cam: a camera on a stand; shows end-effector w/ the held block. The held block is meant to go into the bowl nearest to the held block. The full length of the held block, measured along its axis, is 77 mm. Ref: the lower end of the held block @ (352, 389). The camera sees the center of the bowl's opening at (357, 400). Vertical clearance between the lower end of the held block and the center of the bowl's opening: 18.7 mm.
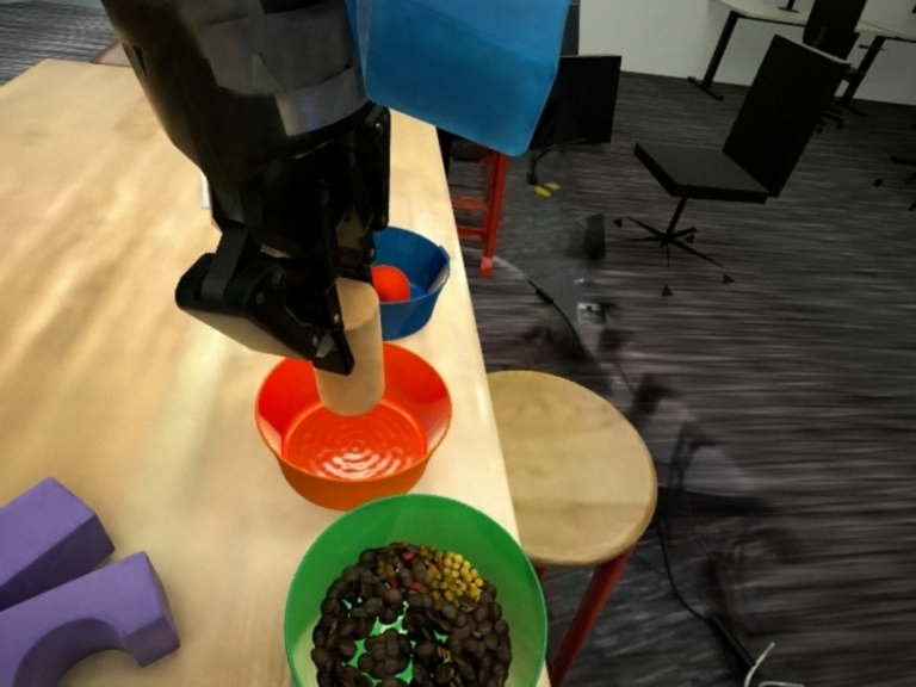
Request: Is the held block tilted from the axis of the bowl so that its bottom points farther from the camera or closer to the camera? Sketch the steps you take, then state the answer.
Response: Bottom at (352, 389)
10 mm back along its center line: (350, 379)
If it were straight, that would be at (352, 377)
The difference has a component of 2.4 px closer to the camera
At about 1.23 px/mm, that's 2.4 / 1.23 = 2.0 mm
Its back end leans asin(2.0 / 10) = 12° that way, so its bottom points farther from the camera
So: farther
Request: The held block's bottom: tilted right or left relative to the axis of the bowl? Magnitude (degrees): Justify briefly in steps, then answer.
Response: Bottom at (352, 389)
10 mm back along its center line: (350, 379)
If it were straight, that would be at (352, 377)
The difference has a component of 1.8 px left
At about 1.76 px/mm, that's 1.8 / 1.76 = 1.0 mm
Its back end leans asin(1.0 / 10) = 6° that way, so its bottom points right
So: 6° right
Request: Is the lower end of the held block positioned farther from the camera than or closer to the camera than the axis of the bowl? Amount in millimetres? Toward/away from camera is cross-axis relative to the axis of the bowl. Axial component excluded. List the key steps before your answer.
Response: Bottom at (352, 389), bowl at (357, 400)
Gap along the axis ≈ 18.7 mm
Pushed straight in, it lands at (351, 410)
Its miss has a component of 9.6 px closer to the camera
Scale that way ≈ 1.2 px/mm
Offset = 9.6 / 1.2 = 8.0 mm
So: 8.0 mm closer
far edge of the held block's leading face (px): (352, 362)
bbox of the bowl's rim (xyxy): [259, 339, 449, 479]
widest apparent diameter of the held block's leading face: 66 px
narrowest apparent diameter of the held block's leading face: 54 px
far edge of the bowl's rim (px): (358, 339)
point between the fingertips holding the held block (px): (347, 342)
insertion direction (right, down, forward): [-0.14, 0.75, 0.65]
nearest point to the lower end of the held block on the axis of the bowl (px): (357, 379)
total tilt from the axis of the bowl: 13°
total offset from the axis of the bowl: 8.6 mm
